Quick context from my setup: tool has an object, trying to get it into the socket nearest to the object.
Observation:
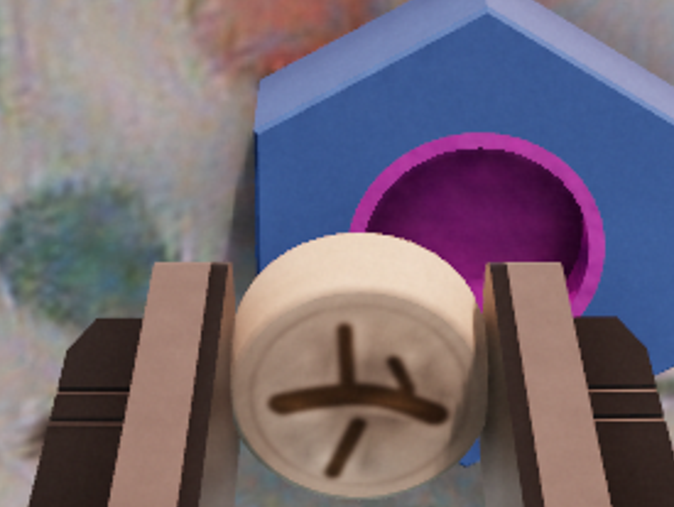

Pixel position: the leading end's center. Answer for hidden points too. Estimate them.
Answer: (359, 340)

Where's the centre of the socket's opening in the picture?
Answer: (476, 254)

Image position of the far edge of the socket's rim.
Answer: (484, 354)

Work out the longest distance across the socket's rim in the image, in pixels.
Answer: 227 px

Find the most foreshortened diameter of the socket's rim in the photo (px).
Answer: 205 px

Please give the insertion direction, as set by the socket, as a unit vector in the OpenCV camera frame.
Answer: [-0.08, -0.47, 0.88]

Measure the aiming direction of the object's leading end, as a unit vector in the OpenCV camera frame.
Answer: [-0.07, -0.54, 0.84]

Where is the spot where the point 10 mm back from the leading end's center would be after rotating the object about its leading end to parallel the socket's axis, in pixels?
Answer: (360, 390)

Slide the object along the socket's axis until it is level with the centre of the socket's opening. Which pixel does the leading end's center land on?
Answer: (356, 212)

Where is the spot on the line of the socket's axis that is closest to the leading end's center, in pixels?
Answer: (499, 386)

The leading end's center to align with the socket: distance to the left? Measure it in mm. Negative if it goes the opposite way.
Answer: -13

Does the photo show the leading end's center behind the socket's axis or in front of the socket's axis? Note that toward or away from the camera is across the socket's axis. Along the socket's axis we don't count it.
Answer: In front

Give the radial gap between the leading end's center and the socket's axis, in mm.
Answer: 15 mm
